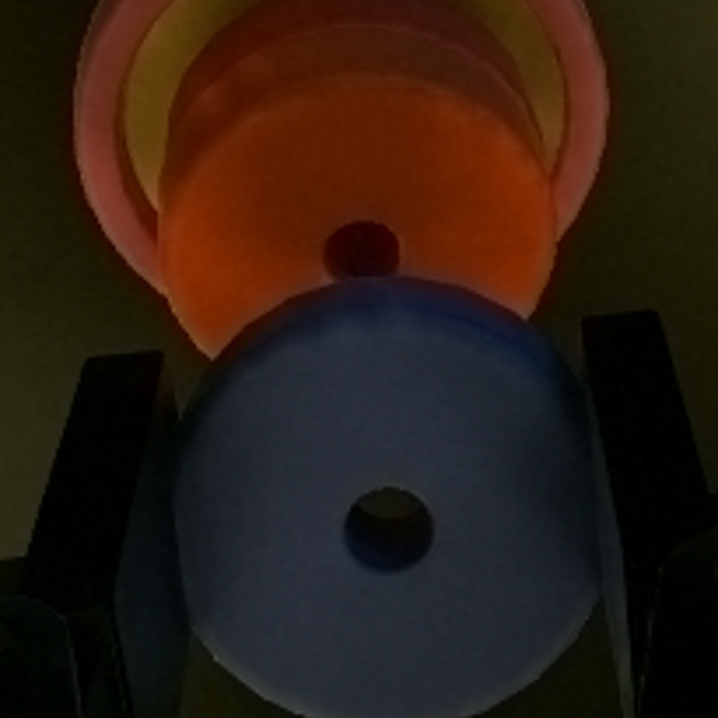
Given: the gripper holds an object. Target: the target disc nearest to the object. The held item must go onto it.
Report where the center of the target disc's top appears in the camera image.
[363, 255]
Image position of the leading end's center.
[390, 478]
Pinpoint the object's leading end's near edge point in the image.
[363, 271]
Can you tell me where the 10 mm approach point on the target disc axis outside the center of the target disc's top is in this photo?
[373, 319]
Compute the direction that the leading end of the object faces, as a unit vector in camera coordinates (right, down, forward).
[-0.05, -0.23, 0.97]
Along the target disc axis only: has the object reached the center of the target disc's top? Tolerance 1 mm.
no
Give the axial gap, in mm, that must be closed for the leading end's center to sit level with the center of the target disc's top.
21 mm
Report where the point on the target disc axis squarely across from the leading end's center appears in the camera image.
[385, 397]
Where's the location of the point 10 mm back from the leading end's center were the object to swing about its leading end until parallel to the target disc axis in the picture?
[402, 558]
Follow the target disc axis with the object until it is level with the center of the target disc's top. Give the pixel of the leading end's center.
[367, 332]
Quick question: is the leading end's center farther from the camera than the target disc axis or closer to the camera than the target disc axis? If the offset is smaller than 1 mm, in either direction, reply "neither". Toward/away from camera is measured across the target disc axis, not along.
farther
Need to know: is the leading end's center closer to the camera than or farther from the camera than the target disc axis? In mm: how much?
9 mm farther
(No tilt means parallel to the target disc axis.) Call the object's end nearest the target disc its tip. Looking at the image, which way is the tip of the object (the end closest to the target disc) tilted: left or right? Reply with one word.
right
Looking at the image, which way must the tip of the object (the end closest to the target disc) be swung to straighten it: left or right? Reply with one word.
left
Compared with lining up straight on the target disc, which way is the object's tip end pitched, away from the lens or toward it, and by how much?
Away from the lens, 19.4°
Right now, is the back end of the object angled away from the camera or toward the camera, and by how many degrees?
Toward the camera, 19.4 degrees
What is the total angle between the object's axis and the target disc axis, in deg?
19.8
